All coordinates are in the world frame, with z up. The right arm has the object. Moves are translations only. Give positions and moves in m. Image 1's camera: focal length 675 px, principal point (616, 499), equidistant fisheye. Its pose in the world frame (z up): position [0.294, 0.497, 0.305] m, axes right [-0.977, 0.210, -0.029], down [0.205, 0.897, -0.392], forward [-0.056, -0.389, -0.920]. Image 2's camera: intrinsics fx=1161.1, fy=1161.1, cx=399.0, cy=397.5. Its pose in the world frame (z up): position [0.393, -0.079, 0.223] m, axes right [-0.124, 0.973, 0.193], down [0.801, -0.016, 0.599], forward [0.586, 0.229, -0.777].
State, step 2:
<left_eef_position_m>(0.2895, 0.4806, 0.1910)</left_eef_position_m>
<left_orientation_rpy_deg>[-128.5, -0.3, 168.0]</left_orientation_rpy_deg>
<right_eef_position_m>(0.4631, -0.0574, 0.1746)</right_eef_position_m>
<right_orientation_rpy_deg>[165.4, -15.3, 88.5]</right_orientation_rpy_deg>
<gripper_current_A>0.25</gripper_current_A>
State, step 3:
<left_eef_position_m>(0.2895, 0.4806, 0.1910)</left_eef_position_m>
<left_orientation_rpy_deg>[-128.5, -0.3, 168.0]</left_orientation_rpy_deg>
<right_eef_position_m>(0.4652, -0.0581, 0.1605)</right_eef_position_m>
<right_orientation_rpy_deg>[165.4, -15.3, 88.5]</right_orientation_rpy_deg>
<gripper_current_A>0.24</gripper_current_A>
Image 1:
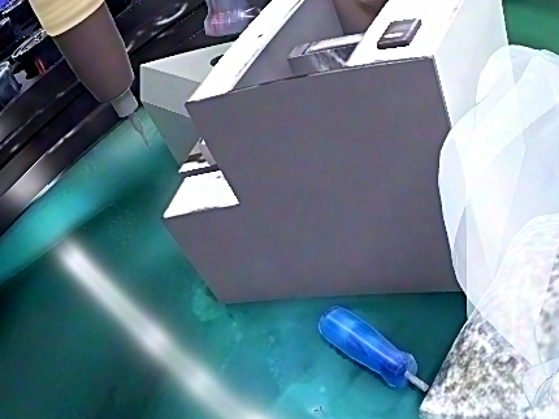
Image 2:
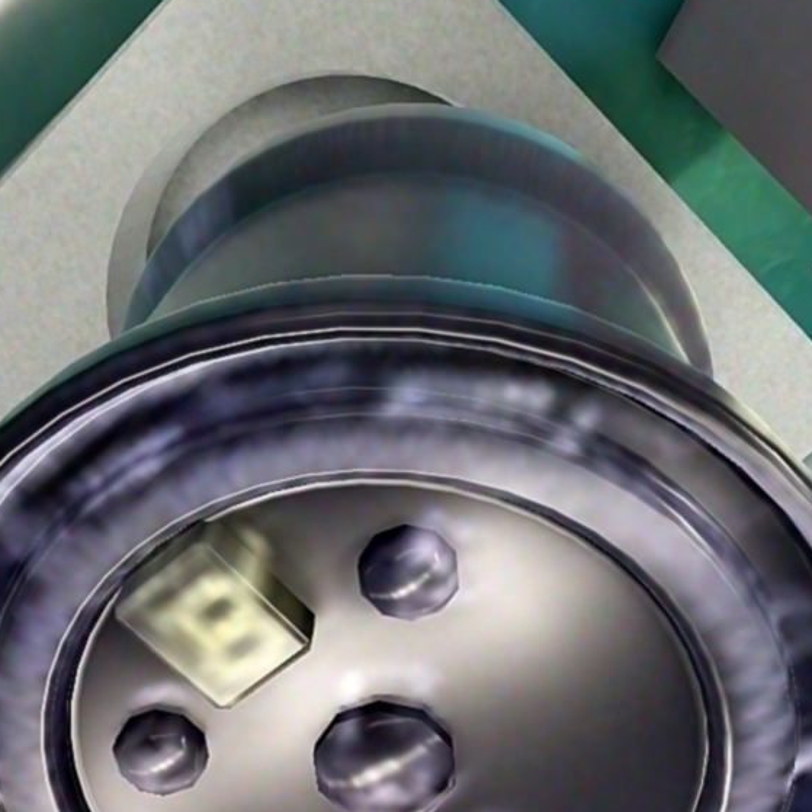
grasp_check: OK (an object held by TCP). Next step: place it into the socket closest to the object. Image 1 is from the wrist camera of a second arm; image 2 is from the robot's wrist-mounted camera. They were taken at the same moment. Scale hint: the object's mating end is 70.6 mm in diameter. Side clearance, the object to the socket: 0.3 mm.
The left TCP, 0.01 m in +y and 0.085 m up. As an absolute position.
(0.2895, 0.4906, 0.2760)
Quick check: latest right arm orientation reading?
[165.4, -15.3, 88.5]
